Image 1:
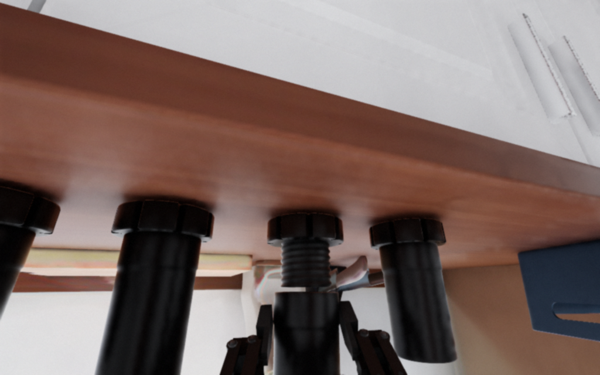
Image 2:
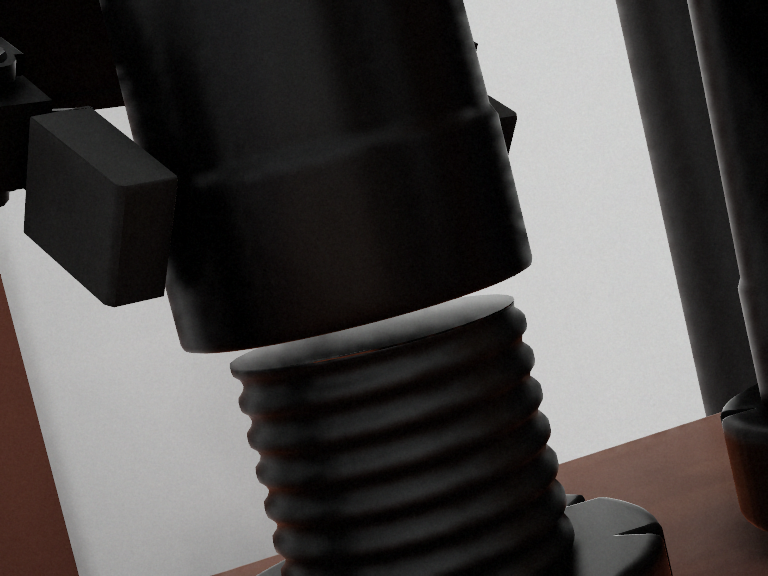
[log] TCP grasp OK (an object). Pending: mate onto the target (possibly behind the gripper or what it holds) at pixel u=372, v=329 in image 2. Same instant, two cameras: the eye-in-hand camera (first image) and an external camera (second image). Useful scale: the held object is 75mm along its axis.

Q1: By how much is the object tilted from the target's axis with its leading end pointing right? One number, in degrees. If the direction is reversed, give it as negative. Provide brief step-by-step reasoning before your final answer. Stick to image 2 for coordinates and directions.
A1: Leading end at [358, 305]
30 mm back along its center line: [296, 60]
If it were straight, that would be at [299, 59]
The difference has a component of 3.4 px left
At about 8.47 px/mm, that's 3.4 / 8.47 = 0.4 mm
Its rear end leans asin(0.4 / 30) = 1° that way, so its leading end points right
Answer: 1
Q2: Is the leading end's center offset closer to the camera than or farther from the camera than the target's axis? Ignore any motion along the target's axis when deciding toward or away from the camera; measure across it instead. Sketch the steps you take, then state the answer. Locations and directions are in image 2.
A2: Image 2: leading end at [358, 305], target at [372, 329]
Image 1: leading end at [306, 292], target at [305, 287]
Let g be the gap along the axis, d the offset away from image 2's camera, and s the offset to the right in image 2
s ≈ -0.9 mm
In image 2 it looks 3.2 mm out along the axis: 0.99 g + 0.12 d = 3.2
In image 1 it looks 0.5 mm across the axis (right is positive): 0.63 d + 0.78 s = 0.5
Solving: g = 3.0 mm, d = 1.9 mm
Answer: farther
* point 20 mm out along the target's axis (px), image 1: [306, 319]
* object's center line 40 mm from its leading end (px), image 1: [306, 361]
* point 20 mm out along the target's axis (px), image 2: [333, 165]
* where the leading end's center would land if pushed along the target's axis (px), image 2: [363, 329]
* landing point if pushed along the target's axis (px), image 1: [306, 287]
